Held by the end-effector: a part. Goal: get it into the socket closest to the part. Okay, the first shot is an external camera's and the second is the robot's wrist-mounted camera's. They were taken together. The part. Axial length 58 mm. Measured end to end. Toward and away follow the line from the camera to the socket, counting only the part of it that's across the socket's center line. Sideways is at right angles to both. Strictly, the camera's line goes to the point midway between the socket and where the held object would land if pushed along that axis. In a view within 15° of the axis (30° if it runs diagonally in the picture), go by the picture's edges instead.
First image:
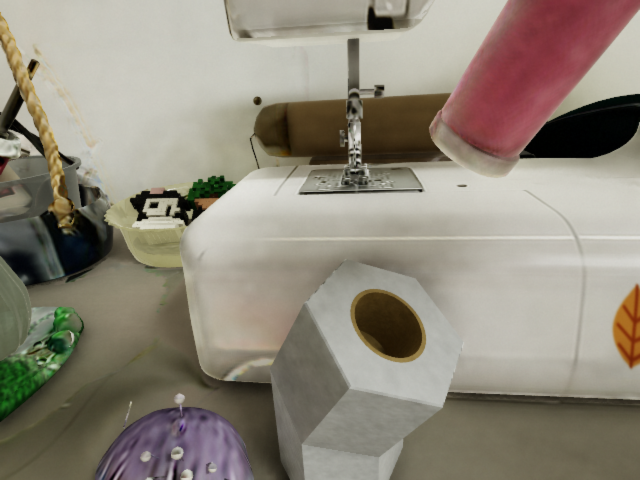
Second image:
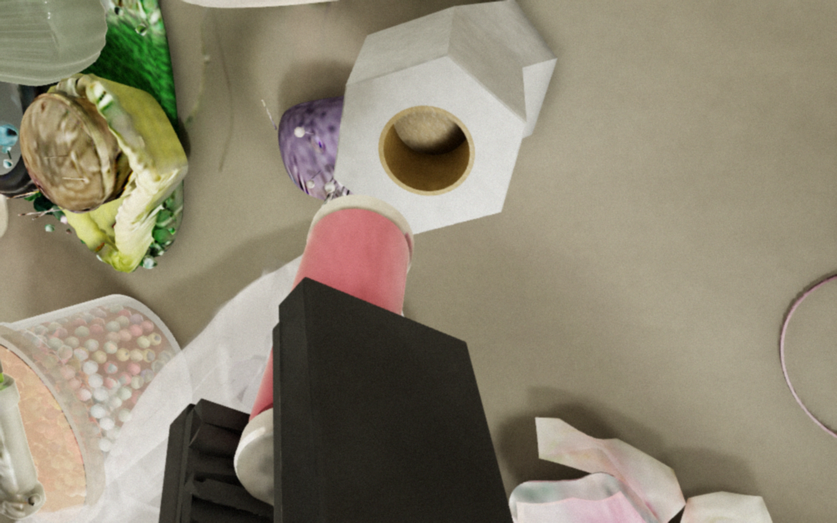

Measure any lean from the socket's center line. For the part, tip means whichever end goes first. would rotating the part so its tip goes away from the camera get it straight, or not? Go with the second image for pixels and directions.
yes

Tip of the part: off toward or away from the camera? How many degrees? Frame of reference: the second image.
Toward, 2°

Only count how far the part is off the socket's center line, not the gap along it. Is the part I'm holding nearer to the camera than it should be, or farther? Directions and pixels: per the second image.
It's nearer than it should be.

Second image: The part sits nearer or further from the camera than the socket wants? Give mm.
Nearer, 5.6 mm.

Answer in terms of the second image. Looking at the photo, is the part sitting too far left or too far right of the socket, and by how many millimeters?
Too far left, 10.0 mm

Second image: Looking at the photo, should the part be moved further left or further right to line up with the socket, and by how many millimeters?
Further right, 10.0 mm

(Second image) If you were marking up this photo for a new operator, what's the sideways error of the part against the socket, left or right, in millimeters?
Left, 10.0 mm
